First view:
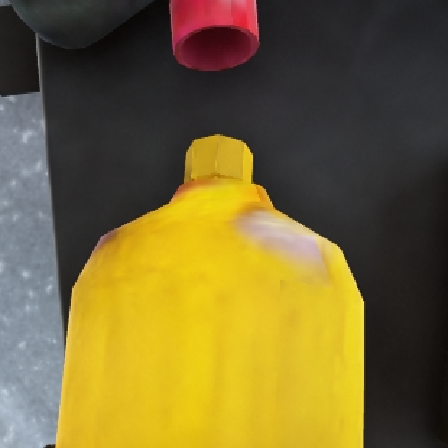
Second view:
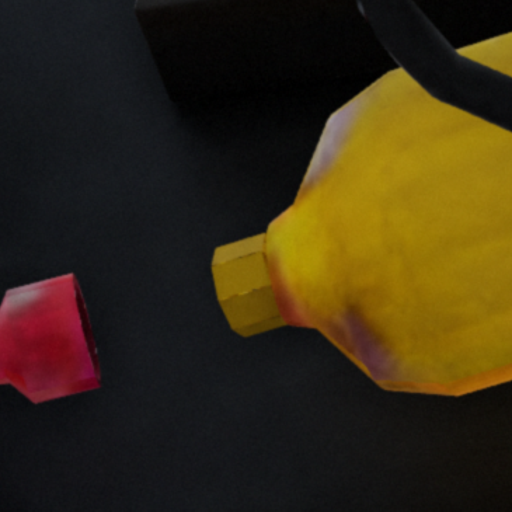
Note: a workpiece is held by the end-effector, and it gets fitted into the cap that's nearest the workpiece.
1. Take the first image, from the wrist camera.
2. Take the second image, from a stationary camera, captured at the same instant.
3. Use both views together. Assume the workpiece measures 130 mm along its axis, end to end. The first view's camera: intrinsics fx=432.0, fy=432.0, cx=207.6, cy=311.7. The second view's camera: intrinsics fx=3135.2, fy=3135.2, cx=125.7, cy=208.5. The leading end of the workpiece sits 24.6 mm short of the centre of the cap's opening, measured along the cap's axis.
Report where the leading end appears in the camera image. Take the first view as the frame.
(219, 154)

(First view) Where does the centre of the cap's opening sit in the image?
(215, 49)

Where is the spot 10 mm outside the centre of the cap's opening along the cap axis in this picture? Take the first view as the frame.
(218, 93)

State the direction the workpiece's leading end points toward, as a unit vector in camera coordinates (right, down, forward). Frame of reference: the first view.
[0.07, -0.98, 0.19]

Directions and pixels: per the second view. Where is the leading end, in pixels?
(230, 292)

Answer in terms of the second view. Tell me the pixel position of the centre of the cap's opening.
(86, 330)

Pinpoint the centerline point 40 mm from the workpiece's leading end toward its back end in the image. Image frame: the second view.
(459, 222)

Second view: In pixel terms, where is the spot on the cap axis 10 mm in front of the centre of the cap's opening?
(145, 317)

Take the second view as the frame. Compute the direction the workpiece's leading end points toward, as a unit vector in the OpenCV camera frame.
[-0.90, 0.29, 0.32]

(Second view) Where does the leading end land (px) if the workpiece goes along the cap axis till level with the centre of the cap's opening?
(84, 326)

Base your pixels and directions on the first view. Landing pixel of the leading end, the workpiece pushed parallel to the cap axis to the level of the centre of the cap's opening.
(213, 44)

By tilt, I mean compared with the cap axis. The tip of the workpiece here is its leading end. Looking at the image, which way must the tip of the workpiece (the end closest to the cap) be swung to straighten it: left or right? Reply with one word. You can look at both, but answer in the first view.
left

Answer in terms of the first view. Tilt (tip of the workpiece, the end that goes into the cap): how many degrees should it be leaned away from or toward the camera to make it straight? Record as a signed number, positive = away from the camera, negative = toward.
-14°

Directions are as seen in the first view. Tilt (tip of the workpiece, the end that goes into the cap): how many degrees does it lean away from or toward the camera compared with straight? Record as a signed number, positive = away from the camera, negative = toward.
14°

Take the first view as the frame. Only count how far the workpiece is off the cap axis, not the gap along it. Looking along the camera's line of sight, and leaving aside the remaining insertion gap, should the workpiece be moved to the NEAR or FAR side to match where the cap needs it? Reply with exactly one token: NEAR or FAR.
FAR

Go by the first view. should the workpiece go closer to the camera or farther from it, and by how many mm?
farther from the camera, 1.9 mm
